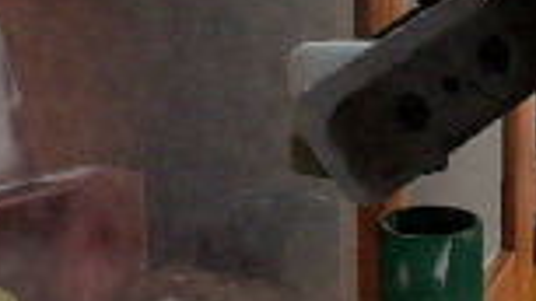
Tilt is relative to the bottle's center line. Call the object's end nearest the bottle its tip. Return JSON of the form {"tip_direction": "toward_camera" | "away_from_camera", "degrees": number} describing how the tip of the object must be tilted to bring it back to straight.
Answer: {"tip_direction": "away_from_camera", "degrees": 5}

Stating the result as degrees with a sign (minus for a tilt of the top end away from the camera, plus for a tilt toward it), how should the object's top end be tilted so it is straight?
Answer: +5°

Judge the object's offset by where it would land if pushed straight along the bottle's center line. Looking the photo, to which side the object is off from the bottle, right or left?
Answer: Left

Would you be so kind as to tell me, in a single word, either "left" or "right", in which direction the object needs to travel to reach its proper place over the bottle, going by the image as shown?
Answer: right
